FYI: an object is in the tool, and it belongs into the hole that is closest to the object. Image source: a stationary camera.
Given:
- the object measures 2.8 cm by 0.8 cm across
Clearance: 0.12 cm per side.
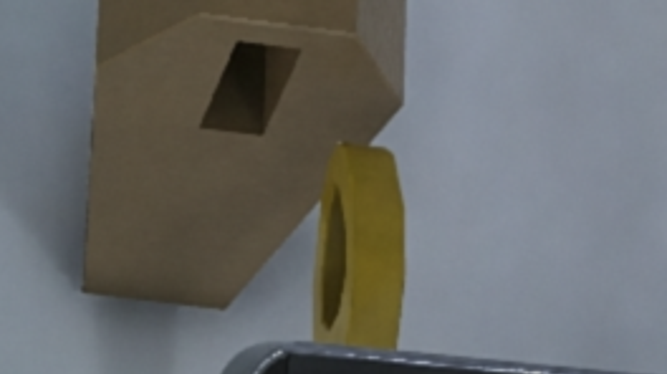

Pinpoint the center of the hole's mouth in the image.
(249, 89)
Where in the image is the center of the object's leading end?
(357, 153)
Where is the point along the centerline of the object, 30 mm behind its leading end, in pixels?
(358, 320)
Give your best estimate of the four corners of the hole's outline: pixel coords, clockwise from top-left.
(236, 40), (302, 49), (262, 135), (198, 127)
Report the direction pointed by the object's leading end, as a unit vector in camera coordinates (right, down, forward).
[0.00, -0.84, 0.54]
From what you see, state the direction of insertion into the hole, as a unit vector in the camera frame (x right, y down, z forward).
[0.03, -0.87, 0.49]
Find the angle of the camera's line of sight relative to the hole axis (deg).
62°
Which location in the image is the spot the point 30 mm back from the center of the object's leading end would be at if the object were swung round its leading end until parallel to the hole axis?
(352, 325)
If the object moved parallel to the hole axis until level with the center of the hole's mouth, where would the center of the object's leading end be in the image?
(359, 98)
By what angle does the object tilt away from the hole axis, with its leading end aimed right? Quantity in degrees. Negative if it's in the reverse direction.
-2
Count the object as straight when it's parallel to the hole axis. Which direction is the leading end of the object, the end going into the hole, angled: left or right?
left
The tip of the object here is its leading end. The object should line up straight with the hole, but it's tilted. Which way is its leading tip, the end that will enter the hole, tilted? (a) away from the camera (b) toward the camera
a
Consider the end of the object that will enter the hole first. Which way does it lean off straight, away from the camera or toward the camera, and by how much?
Away from the camera, 3°
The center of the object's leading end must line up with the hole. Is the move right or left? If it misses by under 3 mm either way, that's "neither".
Left
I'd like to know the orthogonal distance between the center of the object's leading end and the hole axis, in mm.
17 mm
